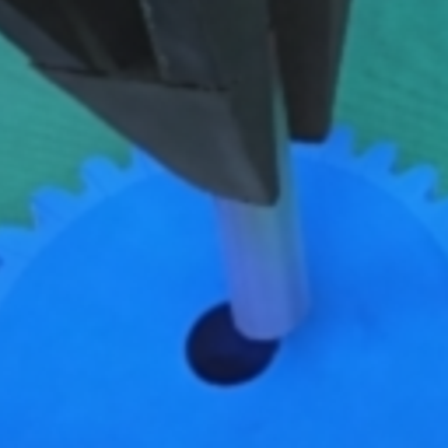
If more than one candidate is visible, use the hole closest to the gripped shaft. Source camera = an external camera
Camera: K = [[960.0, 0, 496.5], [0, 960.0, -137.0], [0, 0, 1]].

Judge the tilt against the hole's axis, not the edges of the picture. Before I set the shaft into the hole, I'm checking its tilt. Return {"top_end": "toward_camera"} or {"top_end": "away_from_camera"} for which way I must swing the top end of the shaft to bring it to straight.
{"top_end": "toward_camera"}

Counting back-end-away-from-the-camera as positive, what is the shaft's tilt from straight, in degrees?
9.7 degrees

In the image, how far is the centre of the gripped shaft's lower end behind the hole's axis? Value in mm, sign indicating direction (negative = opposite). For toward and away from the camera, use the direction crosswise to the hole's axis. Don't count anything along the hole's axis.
0.6

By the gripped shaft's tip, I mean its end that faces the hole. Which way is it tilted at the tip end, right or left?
right

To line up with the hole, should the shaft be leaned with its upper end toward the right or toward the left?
Its upper end should be leaned toward the right.

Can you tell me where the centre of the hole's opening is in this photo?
[233, 341]

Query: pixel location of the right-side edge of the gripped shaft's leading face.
[310, 301]

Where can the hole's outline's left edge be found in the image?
[187, 347]

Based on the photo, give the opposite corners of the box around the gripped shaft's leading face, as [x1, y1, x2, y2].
[233, 279, 310, 341]

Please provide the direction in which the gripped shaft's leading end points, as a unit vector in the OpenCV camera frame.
[0.02, 0.92, 0.40]

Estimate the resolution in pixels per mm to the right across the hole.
6.5

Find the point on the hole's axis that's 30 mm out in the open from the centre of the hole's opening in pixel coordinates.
[227, 218]

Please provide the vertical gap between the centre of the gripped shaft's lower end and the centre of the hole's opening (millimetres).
5.9 mm

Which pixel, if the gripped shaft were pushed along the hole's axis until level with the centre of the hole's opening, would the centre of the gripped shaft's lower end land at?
[272, 331]
